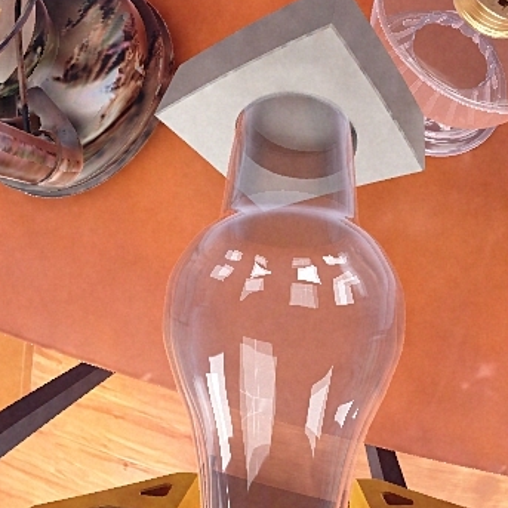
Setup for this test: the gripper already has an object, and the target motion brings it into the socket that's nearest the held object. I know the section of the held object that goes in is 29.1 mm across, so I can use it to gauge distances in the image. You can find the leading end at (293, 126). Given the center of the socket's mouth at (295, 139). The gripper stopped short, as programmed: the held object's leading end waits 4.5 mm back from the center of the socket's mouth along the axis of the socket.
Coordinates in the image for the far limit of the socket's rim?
(286, 177)
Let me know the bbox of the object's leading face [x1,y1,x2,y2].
[237, 90, 350, 157]
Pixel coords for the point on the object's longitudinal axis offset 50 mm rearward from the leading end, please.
(284, 323)
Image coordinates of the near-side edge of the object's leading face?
(303, 90)
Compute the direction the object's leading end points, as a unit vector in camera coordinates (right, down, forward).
[0.05, -0.98, 0.21]
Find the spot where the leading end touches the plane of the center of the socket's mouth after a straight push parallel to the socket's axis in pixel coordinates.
(296, 115)
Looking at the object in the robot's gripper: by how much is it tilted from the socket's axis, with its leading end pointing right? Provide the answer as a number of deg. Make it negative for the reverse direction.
-8.2
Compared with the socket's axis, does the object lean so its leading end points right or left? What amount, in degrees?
left, 8.2°
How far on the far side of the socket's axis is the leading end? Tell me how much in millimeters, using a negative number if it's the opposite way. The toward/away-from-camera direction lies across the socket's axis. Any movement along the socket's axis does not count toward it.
-9.1
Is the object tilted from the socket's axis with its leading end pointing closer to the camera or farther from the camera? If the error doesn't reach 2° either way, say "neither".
closer
